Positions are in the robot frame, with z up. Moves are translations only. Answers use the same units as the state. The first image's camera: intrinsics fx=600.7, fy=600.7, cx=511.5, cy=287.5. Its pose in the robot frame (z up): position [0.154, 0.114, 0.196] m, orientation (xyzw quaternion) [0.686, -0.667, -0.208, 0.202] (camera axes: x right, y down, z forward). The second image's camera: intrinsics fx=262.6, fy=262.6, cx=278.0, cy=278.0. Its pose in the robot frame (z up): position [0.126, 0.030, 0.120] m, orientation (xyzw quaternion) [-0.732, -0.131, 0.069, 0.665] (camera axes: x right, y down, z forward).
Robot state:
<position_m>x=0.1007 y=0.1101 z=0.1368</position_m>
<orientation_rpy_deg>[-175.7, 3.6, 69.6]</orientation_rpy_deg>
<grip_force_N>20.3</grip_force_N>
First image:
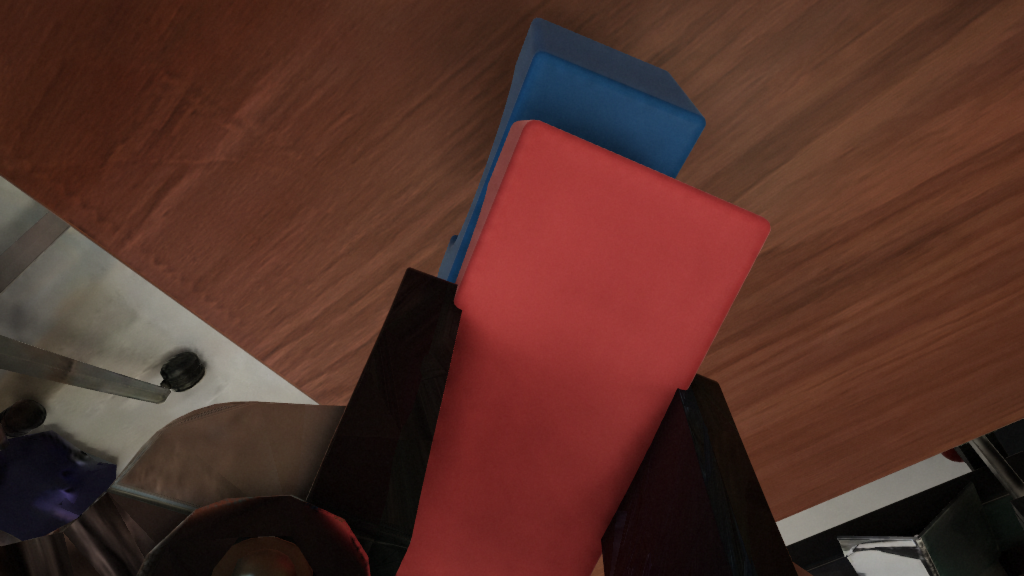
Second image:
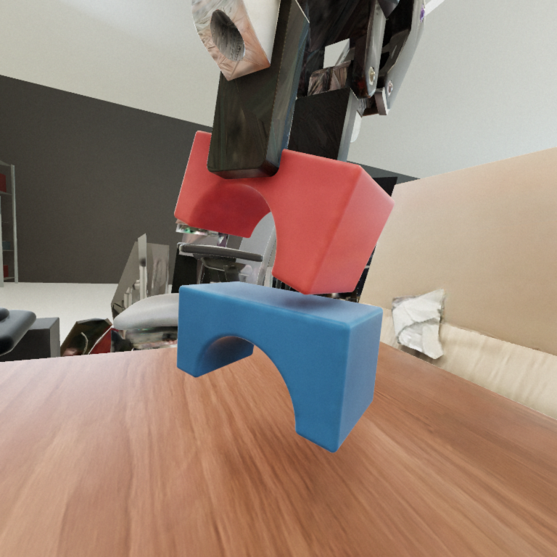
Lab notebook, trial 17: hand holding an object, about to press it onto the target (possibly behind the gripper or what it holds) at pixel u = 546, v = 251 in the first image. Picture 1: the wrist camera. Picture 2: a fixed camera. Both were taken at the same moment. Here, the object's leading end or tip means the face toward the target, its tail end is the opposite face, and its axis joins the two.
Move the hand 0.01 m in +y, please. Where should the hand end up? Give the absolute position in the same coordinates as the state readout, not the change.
x=0.1007 y=0.1201 z=0.1368
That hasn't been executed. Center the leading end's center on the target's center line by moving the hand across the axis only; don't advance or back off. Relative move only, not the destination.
x=0.0076 y=-0.0033 z=0.0000
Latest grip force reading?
20.3 N
